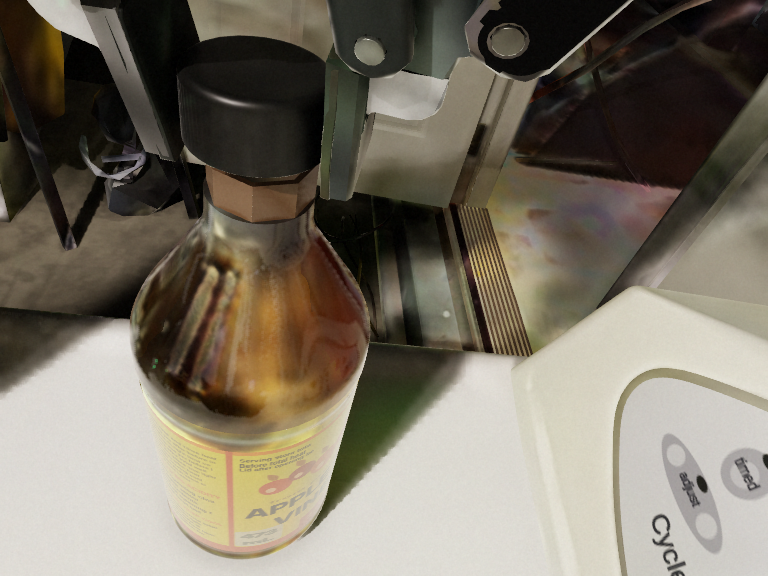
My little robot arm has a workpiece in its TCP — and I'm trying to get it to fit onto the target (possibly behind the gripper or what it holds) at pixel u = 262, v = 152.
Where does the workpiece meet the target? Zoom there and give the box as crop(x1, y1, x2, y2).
crop(120, 20, 360, 260)
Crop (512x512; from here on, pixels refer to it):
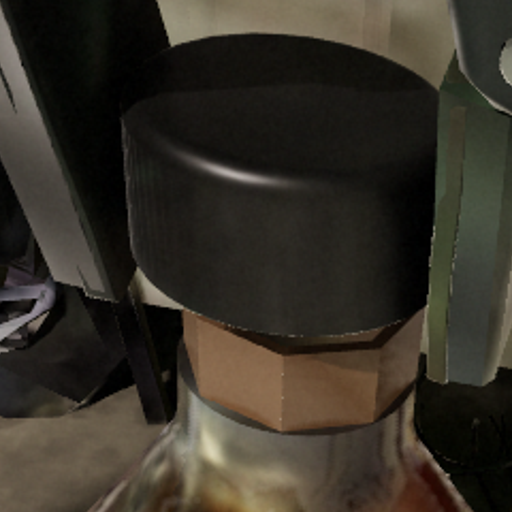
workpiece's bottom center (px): (295,248)
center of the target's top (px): (304,283)
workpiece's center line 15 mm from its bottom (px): (297,102)
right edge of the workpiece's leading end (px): (449,261)
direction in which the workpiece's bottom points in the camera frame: [-0.18, 0.69, 0.70]
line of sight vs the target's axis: 56°
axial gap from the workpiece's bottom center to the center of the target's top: 6 mm
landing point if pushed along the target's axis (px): (294,295)
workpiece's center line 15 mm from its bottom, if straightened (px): (299,104)
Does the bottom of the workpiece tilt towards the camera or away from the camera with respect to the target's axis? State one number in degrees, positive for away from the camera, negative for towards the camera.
-1
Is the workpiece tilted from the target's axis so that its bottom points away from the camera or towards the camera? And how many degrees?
towards, 1°
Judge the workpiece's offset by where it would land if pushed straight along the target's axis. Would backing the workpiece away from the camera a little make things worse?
No
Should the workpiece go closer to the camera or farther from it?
Farther
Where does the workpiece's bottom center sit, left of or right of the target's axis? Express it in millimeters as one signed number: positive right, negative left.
-1
